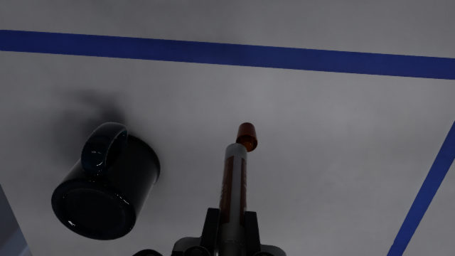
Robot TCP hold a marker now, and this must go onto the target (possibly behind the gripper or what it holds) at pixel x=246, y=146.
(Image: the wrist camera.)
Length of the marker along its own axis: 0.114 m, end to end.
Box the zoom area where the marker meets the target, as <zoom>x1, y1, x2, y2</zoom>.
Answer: <zoom>180, 110, 280, 210</zoom>
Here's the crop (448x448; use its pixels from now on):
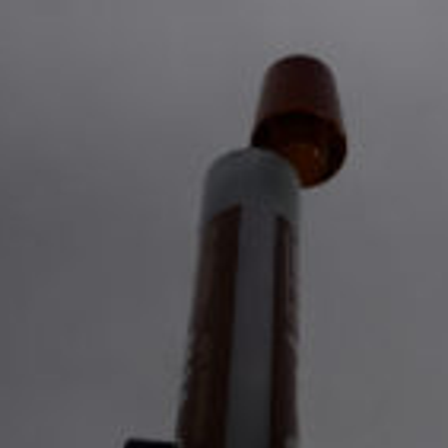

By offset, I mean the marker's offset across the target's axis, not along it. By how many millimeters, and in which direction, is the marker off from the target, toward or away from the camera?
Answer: 1.8 mm away from the camera

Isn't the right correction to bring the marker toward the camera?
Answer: Yes
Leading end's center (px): [251, 188]
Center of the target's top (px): [298, 164]
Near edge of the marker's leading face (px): [252, 146]
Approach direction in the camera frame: [0.05, -0.50, 0.87]
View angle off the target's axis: 33°
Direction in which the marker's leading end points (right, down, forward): [0.06, -0.49, 0.87]
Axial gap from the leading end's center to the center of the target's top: 5.4 mm
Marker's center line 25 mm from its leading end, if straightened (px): [247, 276]
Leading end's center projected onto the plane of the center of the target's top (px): [252, 171]
